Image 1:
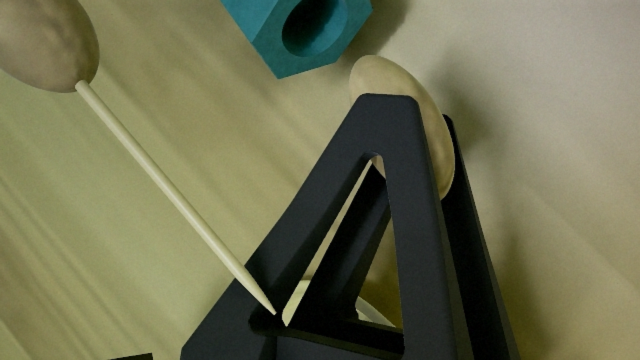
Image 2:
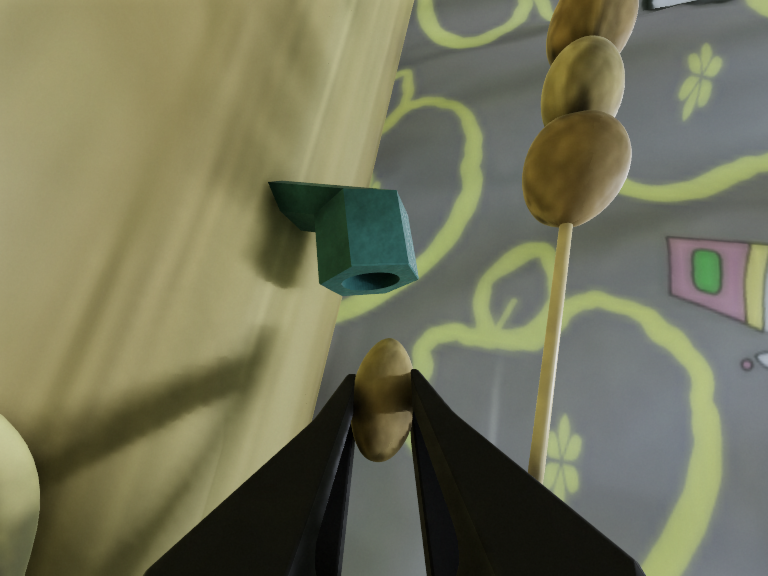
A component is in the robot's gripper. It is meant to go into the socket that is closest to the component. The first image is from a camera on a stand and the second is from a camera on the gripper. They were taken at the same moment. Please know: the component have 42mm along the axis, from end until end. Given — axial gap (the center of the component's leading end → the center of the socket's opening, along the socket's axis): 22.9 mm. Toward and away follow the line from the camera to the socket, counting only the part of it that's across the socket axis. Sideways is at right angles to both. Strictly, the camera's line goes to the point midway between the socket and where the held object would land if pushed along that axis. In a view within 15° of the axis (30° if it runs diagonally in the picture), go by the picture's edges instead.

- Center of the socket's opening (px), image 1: (315, 25)
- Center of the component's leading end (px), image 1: (361, 58)
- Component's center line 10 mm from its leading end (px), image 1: (379, 90)
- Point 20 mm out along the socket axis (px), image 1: (351, 70)
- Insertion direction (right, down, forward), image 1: [-0.50, -0.73, 0.48]
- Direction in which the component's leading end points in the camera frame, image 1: [-0.44, -0.88, 0.20]
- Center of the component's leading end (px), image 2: (390, 338)
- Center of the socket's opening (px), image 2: (371, 282)
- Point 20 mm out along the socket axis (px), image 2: (377, 331)
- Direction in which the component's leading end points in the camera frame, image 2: [0.12, -0.87, 0.48]
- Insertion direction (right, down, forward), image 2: [-0.13, -0.95, 0.29]
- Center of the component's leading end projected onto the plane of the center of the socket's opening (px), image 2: (383, 284)
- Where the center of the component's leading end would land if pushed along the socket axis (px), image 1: (318, 6)

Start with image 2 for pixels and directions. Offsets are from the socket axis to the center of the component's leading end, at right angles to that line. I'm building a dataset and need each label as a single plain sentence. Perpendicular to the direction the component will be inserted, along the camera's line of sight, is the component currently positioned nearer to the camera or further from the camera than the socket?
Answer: It is positioned further from the camera.

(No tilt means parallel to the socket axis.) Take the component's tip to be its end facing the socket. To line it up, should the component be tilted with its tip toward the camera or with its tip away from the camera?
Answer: Tilt it 13° with its tip toward the camera.

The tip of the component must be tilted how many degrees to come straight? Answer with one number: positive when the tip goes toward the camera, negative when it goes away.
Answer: +13°
